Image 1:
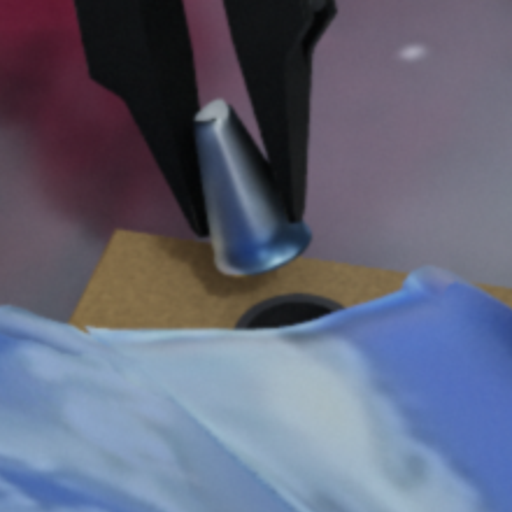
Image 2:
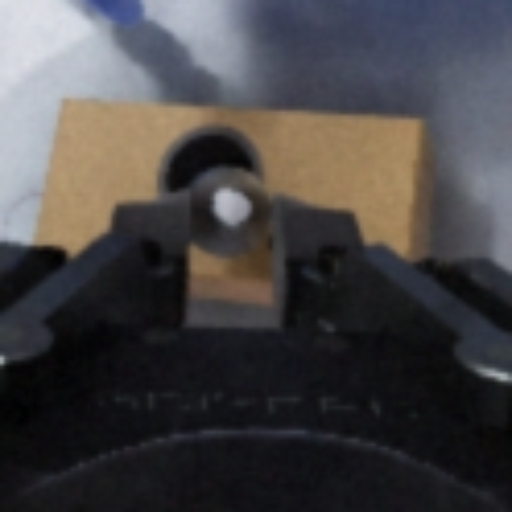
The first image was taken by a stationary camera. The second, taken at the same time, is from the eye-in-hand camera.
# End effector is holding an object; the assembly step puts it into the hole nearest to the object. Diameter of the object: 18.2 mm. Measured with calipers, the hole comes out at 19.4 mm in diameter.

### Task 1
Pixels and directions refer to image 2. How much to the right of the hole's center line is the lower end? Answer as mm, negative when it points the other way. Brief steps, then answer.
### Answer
Lower end at (225,211), hole at (209,176)
Gap along the axis ≈ 12.3 mm
Pushed straight in, it lands at (240,226)
Its miss has a component of 30.7 px to the right
Scale that way ≈ 4.57 px/mm
Offset = 30.7 / 4.57 = 6.7 mm
Answer: 6.7

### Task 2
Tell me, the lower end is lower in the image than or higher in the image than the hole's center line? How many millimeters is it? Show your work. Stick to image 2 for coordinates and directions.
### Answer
Lower end at (225,211), hole at (209,176)
Gap along the axis ≈ 12.3 mm
Pushed straight in, it lands at (240,226)
Its miss has a component of 51.9 px toward the bottom of the picture
Scale that way ≈ 4.53 px/mm
Offset = 51.9 / 4.53 = 11.5 mm
Answer: 11.5 mm lower

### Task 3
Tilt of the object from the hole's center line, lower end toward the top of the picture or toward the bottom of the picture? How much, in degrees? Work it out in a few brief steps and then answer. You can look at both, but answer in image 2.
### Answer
Lower end at (225,211)
30 mm back along its center line: (232,206)
If it were straight, that would be at (183,169)
The difference has a component of 37.8 px toward the bottom of the picture
At about 5.42 px/mm, that's 37.8 / 5.42 = 7.0 mm
Its back end leans asin(7.0 / 30) = 13° that way, so its lower end points toward the top of the picture
Answer: 13° up

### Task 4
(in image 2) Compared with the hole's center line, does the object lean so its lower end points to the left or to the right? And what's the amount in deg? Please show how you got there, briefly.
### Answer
Lower end at (225,211)
30 mm back along its center line: (232,206)
If it were straight, that would be at (183,169)
The difference has a component of 45.8 px to the right
At about 5.47 px/mm, that's 45.8 / 5.47 = 8.4 mm
Its back end leans asin(8.4 / 30) = 16° that way, so its lower end points to the left
Answer: 16° left
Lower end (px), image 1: (263,248)
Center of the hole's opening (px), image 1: (297,340)
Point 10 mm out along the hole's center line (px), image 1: (295,304)
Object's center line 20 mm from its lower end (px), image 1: (228,156)
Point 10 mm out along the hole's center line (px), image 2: (196,163)
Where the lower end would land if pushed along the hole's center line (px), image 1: (266,293)
